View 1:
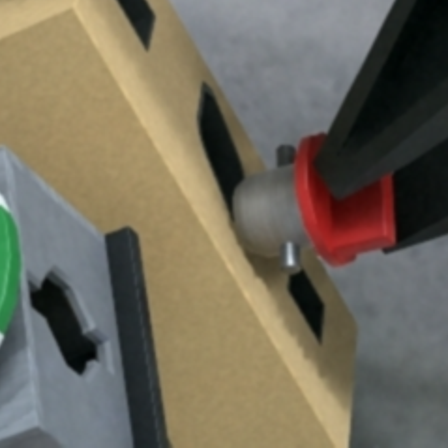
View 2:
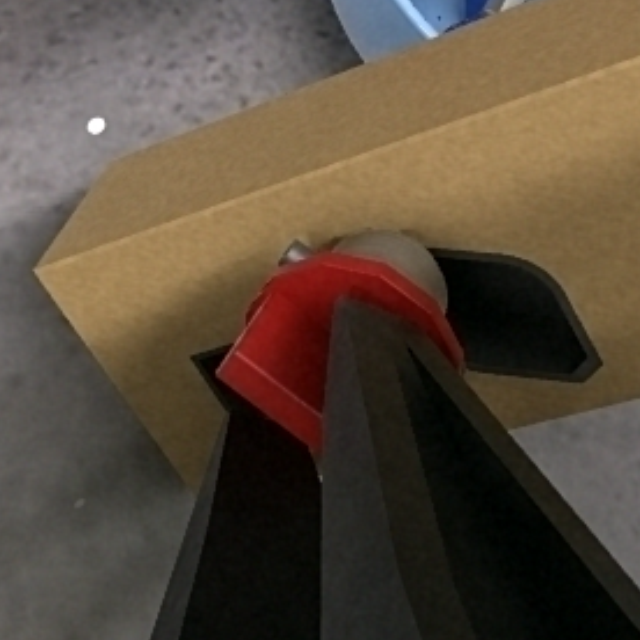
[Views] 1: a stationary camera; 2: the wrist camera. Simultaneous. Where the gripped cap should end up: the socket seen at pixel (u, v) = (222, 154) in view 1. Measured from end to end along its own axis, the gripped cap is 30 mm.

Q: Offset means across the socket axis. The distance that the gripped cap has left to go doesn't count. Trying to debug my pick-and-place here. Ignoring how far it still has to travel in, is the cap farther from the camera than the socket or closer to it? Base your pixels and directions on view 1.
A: Closer
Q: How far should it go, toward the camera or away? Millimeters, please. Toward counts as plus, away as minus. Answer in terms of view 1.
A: -6.6 mm
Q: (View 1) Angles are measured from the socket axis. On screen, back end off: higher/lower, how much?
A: Lower, 8°
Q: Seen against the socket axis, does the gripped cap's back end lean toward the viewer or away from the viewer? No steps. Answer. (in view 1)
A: Toward
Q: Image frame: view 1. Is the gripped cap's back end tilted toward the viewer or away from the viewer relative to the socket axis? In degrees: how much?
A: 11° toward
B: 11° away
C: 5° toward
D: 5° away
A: C
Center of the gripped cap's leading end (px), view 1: (247, 218)
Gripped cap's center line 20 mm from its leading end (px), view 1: (339, 197)
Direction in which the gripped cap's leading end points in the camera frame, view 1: [-0.92, 0.22, 0.33]
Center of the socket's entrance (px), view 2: (492, 315)
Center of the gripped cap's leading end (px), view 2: (390, 275)
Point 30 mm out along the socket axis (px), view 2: (482, 501)
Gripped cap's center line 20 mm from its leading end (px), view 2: (344, 370)
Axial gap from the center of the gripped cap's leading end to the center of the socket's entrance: 1.9 mm
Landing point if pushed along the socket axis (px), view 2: (392, 266)
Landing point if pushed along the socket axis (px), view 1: (238, 221)
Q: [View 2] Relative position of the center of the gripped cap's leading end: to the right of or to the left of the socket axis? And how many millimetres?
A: 14.1 mm left
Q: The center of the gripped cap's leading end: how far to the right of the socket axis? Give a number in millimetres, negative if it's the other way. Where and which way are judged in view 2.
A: -14.1
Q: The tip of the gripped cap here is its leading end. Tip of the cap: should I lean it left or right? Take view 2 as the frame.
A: Left.
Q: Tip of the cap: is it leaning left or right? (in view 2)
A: Right.
